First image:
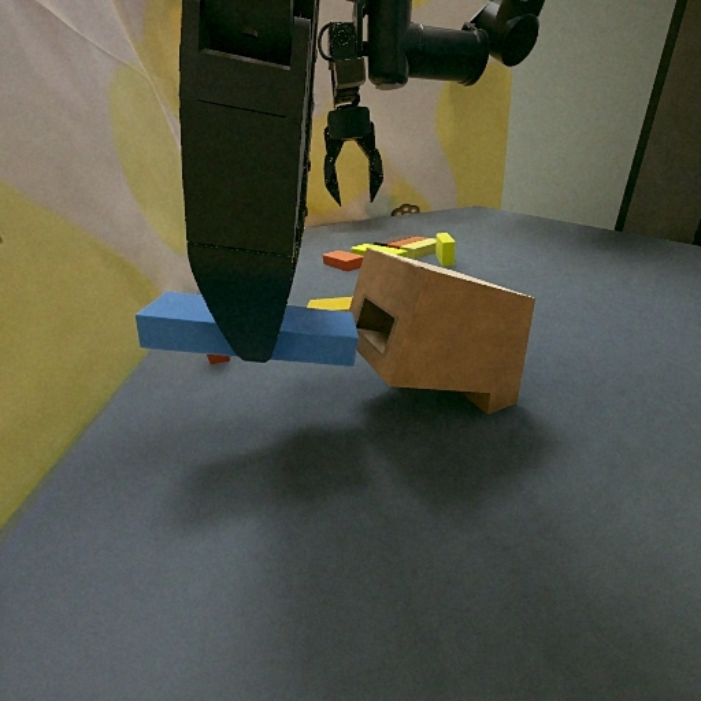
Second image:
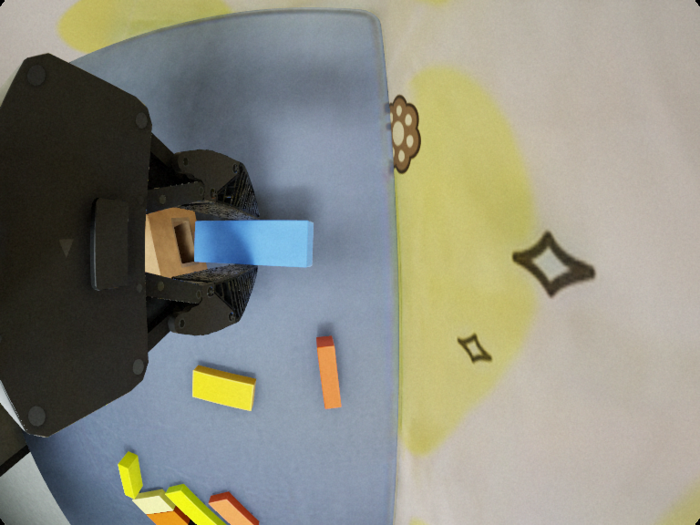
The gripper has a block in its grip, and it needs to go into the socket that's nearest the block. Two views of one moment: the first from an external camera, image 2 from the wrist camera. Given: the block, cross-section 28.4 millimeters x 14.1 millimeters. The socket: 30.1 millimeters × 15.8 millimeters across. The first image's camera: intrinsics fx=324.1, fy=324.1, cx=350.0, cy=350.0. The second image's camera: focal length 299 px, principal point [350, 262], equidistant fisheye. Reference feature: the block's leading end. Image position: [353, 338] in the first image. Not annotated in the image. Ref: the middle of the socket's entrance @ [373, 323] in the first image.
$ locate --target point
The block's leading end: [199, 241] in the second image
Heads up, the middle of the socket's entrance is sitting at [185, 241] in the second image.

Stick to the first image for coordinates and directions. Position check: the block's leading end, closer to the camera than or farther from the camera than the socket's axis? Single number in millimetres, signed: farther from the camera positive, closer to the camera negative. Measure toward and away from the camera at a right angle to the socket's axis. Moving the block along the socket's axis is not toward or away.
+4.9
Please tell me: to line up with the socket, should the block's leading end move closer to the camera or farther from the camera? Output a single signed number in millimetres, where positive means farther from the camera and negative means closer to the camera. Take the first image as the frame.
-4.9
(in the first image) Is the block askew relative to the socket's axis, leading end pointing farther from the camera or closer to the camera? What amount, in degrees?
17.2° closer
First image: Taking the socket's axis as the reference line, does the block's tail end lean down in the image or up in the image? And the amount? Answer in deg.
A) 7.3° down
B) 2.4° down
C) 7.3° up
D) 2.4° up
B
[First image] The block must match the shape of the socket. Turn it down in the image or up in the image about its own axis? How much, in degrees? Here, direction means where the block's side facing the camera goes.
5.2° up
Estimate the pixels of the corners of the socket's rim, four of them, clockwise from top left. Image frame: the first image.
[364, 297], [395, 318], [383, 354], [355, 328]
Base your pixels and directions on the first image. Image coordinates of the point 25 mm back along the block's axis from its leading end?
[297, 332]
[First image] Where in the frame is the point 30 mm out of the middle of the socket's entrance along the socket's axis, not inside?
[308, 313]
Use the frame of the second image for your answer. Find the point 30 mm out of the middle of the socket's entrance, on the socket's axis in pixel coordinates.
[214, 230]
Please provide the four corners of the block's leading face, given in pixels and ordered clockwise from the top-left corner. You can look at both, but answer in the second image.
[194, 220], [206, 222], [204, 260], [193, 261]
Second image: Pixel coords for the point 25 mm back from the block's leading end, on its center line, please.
[228, 242]
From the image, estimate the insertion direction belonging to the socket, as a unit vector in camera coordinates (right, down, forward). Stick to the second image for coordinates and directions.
[-0.93, 0.21, 0.29]
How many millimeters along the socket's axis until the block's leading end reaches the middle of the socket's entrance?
6.3 mm
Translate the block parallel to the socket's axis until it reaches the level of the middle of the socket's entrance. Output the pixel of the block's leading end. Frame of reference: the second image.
[194, 243]
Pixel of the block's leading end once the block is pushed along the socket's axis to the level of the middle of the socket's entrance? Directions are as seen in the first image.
[365, 339]
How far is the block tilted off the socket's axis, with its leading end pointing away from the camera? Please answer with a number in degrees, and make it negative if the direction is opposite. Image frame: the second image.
-5.0
